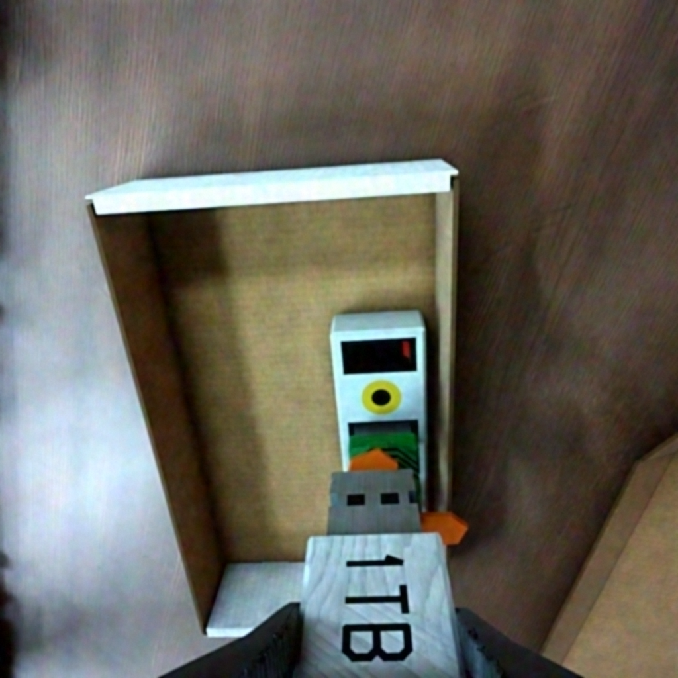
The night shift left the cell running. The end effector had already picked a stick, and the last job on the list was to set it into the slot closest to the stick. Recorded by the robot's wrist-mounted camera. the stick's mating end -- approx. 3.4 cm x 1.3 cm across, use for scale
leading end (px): (372,480)
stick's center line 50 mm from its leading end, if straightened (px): (374,580)
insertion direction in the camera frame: [0.05, -0.42, 0.91]
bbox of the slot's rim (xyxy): [343, 340, 413, 372]
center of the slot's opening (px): (379,356)

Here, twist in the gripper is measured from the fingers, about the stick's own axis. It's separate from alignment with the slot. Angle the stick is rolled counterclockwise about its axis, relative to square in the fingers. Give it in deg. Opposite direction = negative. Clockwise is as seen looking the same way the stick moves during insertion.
+1.2
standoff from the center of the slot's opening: 92.0 mm
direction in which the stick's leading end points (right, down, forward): [0.04, -0.43, 0.90]
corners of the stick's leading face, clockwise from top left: (331,470), (412,467), (412,490), (334,493)

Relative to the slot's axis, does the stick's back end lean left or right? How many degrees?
right, 0.6 degrees
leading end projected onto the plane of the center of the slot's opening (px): (370,375)

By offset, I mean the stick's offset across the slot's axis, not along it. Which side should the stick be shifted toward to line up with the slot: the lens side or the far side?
the lens side

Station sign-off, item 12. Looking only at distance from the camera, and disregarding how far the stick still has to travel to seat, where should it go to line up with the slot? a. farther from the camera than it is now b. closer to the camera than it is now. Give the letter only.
b
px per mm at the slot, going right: 1.7
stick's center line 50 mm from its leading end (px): (376,582)
